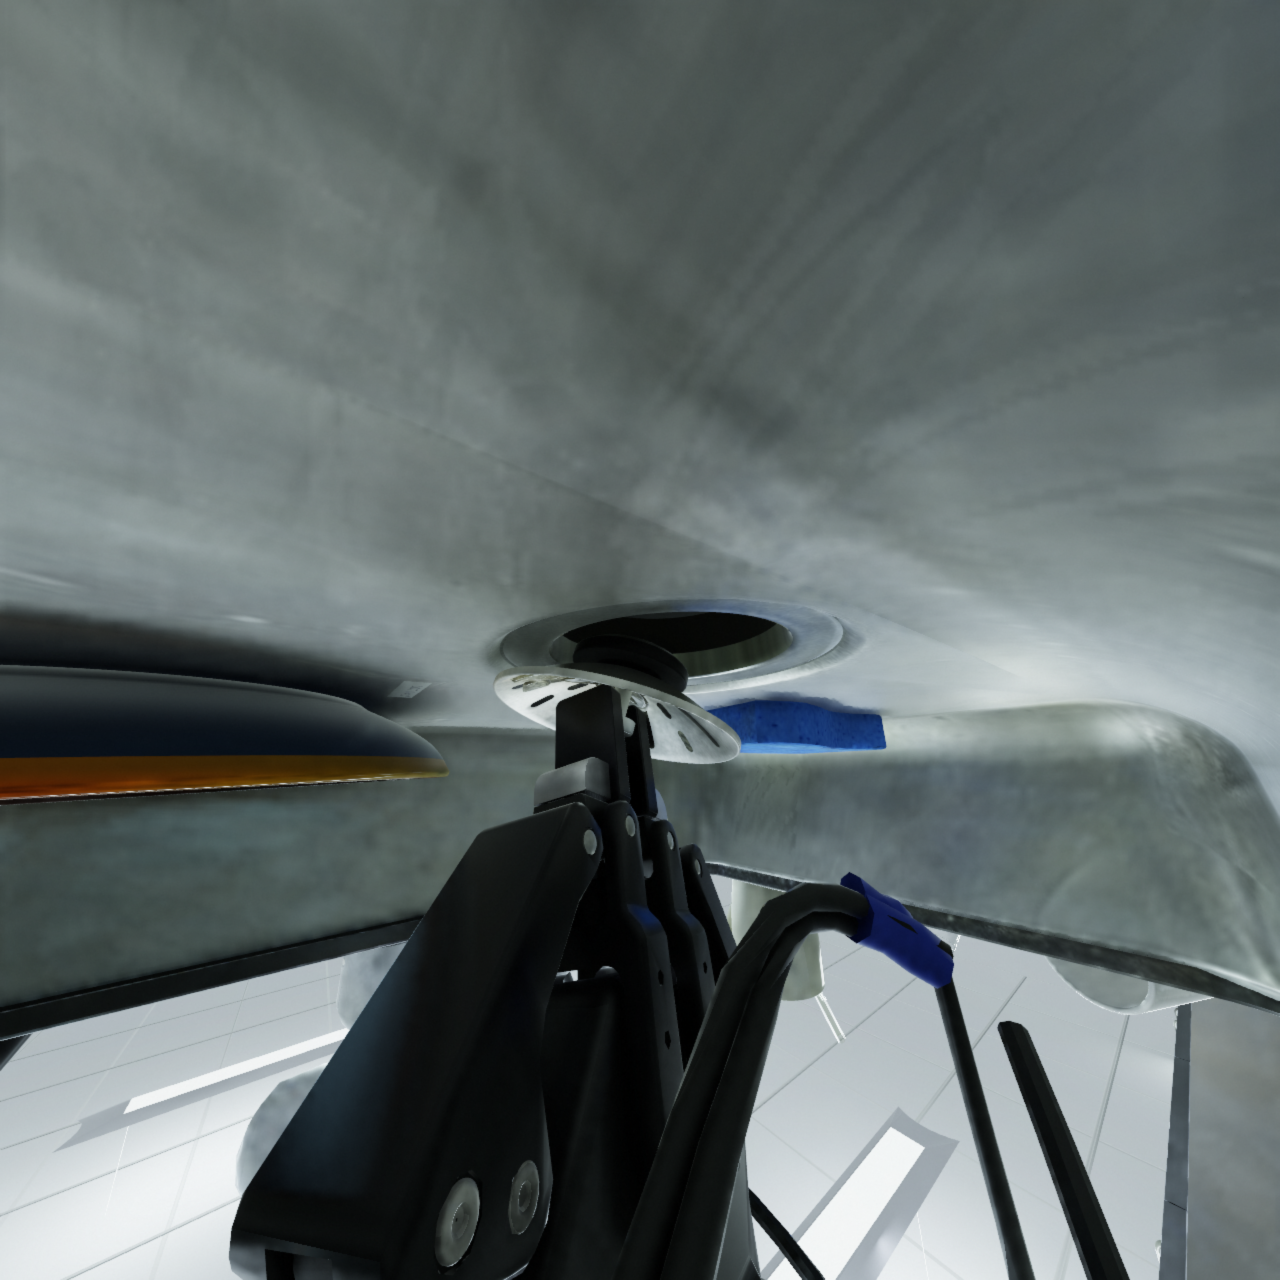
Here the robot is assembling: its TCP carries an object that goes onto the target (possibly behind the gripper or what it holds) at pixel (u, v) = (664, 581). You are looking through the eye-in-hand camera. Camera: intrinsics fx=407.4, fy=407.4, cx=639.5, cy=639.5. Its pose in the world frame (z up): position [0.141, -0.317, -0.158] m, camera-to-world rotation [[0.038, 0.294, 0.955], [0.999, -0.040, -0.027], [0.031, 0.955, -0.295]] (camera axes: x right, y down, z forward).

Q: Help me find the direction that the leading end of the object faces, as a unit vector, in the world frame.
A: [0.17, 0.26, -0.95]
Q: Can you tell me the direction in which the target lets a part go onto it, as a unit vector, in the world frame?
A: [0.00, 0.00, -1.00]
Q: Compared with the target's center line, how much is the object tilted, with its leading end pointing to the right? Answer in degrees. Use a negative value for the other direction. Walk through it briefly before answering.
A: Leading end at (633, 657)
10 mm back along its center line: (626, 682)
If it were straight, that would be at (634, 684)
The difference has a component of 7.3 px to the left
At about 2.82 px/mm, that's 7.3 / 2.82 = 2.6 mm
Its back end leans asin(2.6 / 10) = 15° that way, so its leading end points to the right
Final answer: 15
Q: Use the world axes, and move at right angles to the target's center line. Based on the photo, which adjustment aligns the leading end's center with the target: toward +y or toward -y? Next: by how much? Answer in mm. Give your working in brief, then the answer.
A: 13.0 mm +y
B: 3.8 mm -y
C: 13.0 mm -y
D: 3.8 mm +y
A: Move to the right ≈ 13.0 mm, along [0.00, 1.00, 0.00]
Move further from the camera ≈ 1.2 mm, along [1.00, 0.00, 0.00]
y: 13.0 × 1.0 + 1.2 × 0.0 = 13.0 mm
Final answer: A
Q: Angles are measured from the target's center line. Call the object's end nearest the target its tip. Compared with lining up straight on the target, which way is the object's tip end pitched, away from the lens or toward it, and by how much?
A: Away from the lens, 10°
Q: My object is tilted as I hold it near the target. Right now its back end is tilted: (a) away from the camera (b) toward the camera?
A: b
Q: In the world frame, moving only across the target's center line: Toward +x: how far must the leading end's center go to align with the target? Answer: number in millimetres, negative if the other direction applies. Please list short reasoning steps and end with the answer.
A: Move to the right ≈ 13.0 mm, along [0.00, 1.00, 0.00]
Move further from the camera ≈ 1.2 mm, along [1.00, 0.00, 0.00]
x: 13.0 × 0.0 + 1.2 × 1.0 = 1.2 mm
Final answer: 1.2
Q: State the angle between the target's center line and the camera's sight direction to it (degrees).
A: 65 degrees
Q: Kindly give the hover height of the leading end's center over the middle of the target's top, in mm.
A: 30.4 mm
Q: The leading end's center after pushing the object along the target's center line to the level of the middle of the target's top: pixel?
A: (631, 581)
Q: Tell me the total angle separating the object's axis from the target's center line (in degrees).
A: 18 degrees
